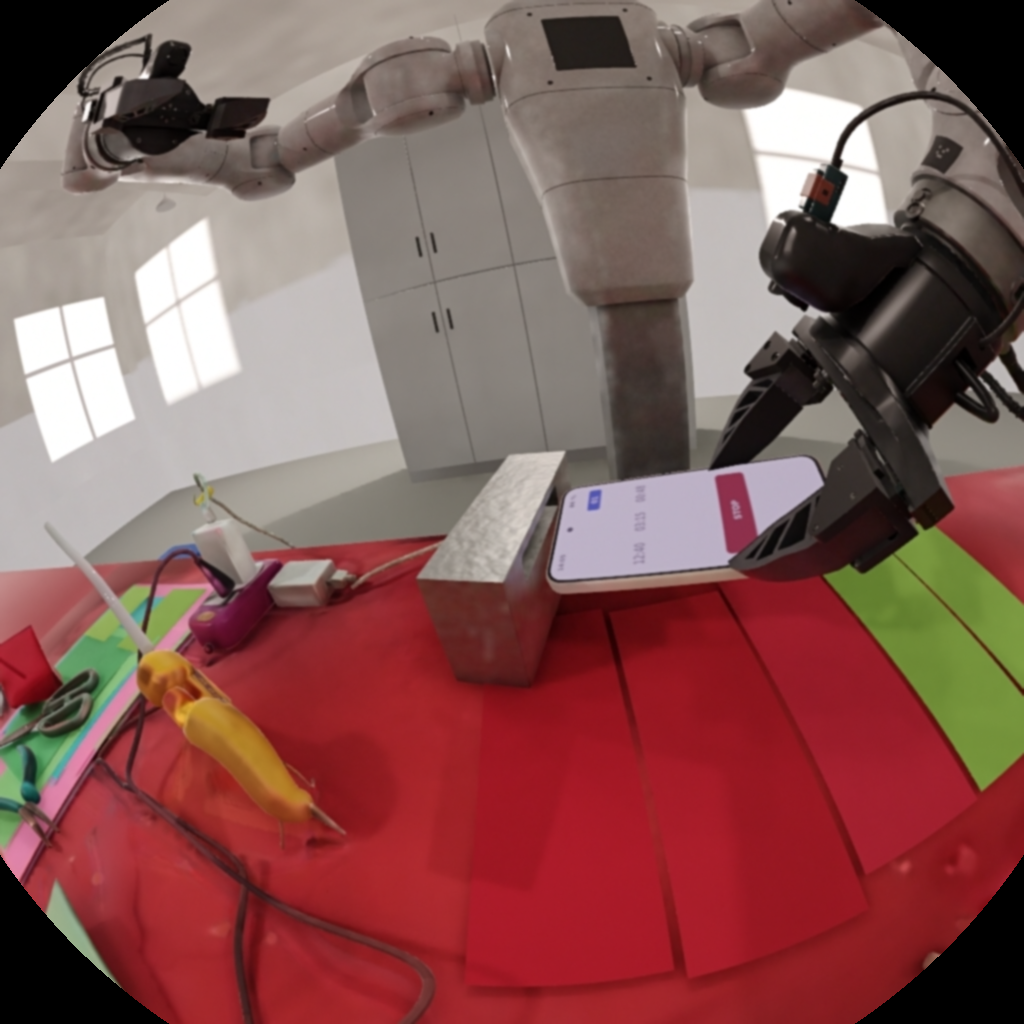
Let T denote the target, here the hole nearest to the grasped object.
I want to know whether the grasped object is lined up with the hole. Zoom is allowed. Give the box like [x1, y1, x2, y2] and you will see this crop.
[430, 330, 800, 700]
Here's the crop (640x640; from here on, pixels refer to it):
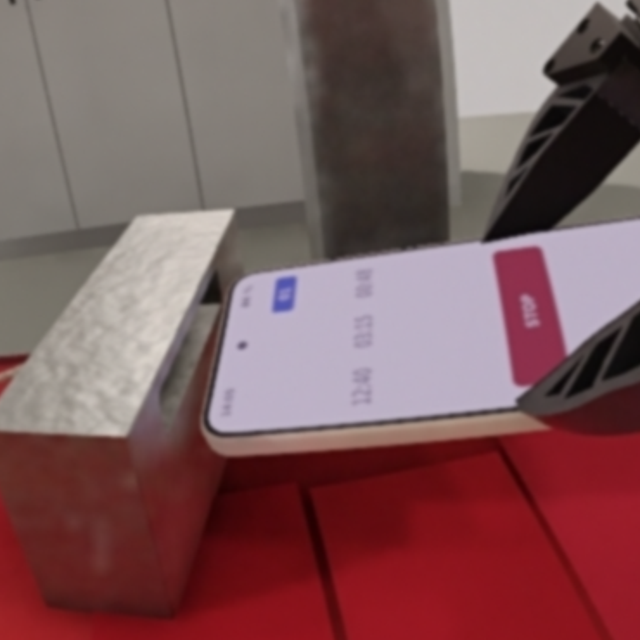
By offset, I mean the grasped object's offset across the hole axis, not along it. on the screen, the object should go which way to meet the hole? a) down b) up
b
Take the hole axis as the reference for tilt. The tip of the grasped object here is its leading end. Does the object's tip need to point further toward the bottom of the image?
No
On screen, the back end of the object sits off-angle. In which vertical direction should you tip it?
Down
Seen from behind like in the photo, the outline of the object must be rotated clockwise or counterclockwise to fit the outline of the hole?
clockwise
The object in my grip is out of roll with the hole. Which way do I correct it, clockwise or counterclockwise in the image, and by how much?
Clockwise, by 16.1°.
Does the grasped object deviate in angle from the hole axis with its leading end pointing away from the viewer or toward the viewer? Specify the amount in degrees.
Away, 5.8°
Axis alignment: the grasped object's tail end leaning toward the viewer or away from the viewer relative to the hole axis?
Toward
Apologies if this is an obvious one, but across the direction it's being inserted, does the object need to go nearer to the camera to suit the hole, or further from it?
nearer
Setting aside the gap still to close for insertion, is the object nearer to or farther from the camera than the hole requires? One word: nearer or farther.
farther
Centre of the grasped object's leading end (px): [217, 358]
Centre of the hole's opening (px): [195, 341]
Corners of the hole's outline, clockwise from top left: [216, 265], [222, 301], [166, 437], [157, 395]
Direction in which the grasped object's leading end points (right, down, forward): [-0.90, 0.12, 0.42]
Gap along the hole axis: 4.1 mm
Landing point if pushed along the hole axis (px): [206, 358]
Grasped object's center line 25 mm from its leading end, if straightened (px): [288, 358]
